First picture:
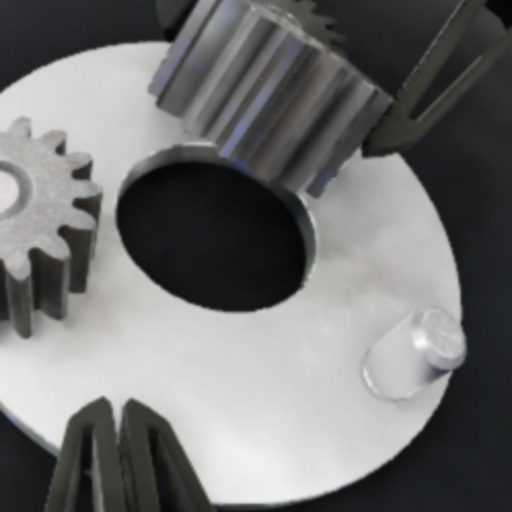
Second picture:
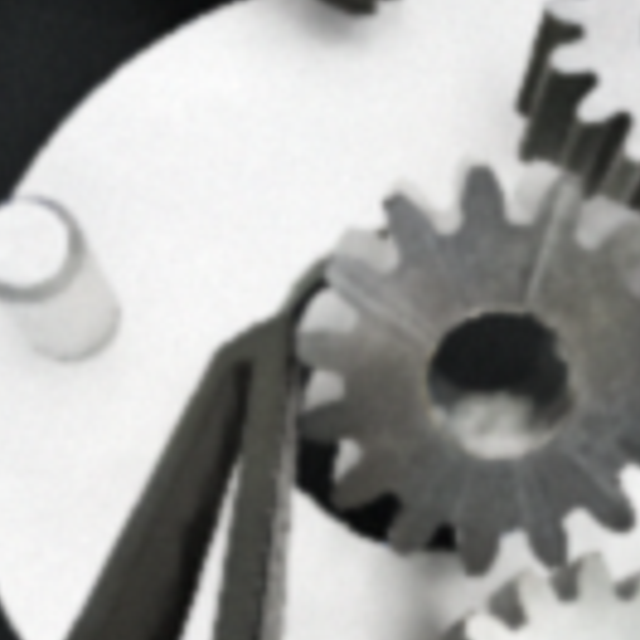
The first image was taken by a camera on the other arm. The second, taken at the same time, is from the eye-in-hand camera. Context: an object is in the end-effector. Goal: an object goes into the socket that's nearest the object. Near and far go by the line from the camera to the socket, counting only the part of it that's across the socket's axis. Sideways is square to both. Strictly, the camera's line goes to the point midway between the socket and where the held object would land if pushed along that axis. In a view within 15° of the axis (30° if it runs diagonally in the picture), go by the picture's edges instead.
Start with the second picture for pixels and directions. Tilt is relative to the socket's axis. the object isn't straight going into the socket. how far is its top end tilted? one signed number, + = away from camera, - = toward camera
-31°
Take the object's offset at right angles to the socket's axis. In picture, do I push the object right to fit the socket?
No
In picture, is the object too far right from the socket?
Yes
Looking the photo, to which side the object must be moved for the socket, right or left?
Left
